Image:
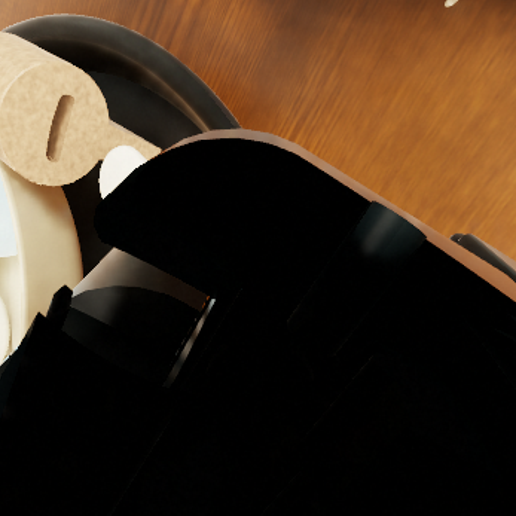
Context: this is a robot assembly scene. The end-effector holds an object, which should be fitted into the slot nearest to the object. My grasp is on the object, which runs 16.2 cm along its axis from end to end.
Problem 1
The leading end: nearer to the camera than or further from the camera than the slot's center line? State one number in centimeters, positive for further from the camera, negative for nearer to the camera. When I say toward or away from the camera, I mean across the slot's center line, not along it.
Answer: 0.8
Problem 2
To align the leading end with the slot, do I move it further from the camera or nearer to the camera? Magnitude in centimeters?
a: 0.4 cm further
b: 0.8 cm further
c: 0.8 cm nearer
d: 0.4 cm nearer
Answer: c
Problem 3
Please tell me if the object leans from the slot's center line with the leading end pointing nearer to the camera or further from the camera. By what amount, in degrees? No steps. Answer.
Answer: 0°
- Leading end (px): x=105, y=163
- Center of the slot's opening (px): x=58, y=128
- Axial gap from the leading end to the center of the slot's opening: 1.9 cm
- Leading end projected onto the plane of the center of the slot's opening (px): x=74, y=143
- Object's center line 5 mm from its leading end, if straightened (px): x=113, y=169
